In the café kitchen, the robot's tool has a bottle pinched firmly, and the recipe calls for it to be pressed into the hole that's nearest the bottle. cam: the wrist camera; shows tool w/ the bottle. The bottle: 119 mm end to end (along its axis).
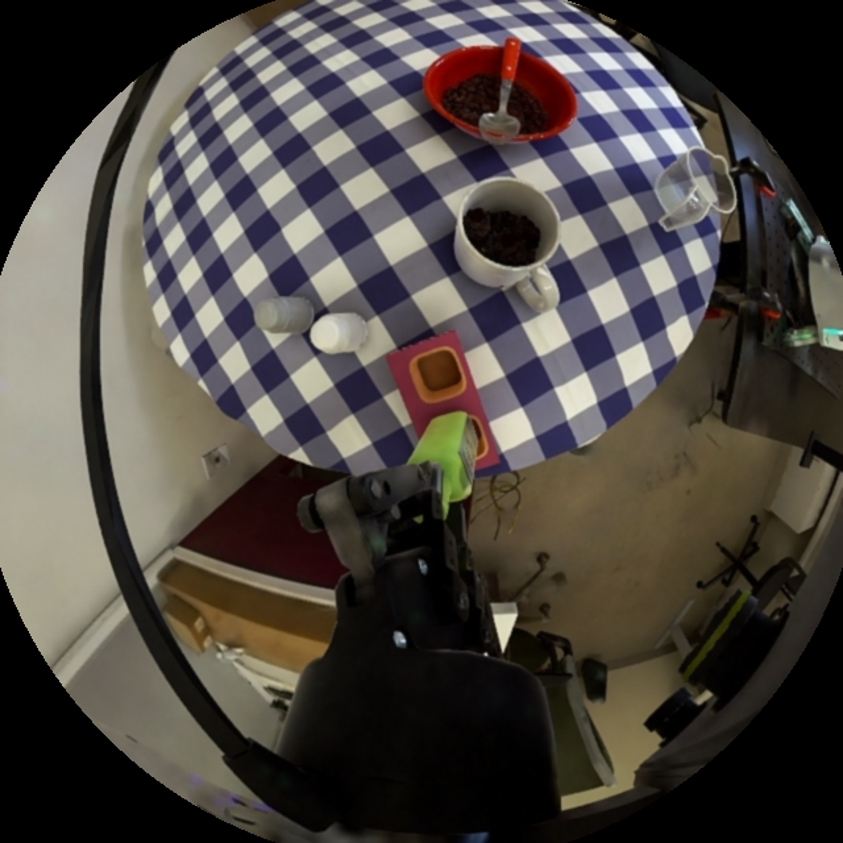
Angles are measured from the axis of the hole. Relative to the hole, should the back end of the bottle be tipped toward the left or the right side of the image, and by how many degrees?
Toward the right side, 8 degrees
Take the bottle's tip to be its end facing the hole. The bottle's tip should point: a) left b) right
a
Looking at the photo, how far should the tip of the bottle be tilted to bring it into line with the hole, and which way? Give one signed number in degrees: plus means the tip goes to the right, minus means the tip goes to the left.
-8°
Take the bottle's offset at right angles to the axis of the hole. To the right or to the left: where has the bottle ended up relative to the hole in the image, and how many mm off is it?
To the left, 7.0 mm
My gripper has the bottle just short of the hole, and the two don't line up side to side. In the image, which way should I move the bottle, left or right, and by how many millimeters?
Right, 7.0 mm
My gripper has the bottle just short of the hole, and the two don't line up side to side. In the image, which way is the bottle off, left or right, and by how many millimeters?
Left, 7.0 mm
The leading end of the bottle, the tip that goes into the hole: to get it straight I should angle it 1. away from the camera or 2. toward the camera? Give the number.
1
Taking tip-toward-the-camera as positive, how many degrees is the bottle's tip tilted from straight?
4 degrees
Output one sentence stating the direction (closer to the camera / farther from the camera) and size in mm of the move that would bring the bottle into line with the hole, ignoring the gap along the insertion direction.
Move it 12.3 mm farther from the camera.
